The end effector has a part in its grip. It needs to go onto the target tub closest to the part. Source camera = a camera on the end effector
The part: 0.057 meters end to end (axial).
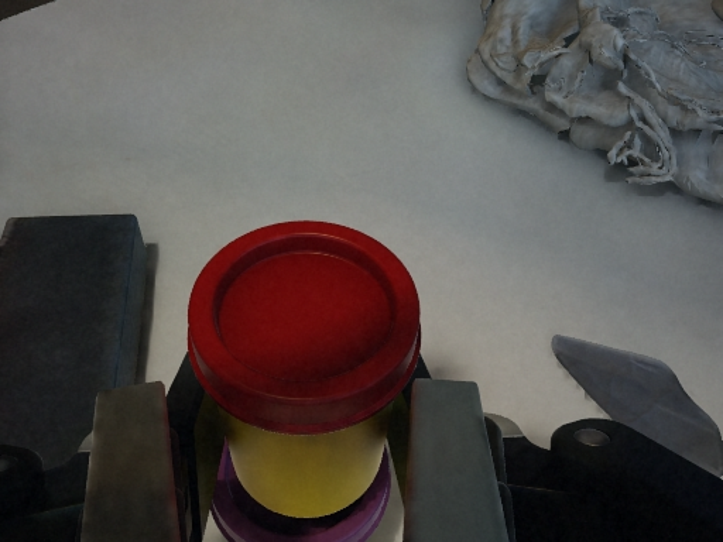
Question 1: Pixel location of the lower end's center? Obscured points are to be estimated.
[307, 446]

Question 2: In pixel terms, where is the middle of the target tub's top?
[299, 461]

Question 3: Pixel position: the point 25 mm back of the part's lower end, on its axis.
[306, 392]

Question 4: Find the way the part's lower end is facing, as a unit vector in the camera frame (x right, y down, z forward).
[-0.05, 0.65, 0.76]

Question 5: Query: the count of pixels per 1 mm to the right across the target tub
3.9

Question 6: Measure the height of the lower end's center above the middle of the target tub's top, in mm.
14.3

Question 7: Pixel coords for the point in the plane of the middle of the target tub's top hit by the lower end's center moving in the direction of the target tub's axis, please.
[308, 473]

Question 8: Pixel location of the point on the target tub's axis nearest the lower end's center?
[297, 434]

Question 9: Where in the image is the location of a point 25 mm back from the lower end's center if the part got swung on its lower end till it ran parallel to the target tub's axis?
[306, 390]

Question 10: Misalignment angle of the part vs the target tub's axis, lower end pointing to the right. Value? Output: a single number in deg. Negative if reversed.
0

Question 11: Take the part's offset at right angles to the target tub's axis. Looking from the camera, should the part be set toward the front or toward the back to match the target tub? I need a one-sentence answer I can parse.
It should be set toward the back.

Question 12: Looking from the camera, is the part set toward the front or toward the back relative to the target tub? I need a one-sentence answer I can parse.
It is set toward the front.
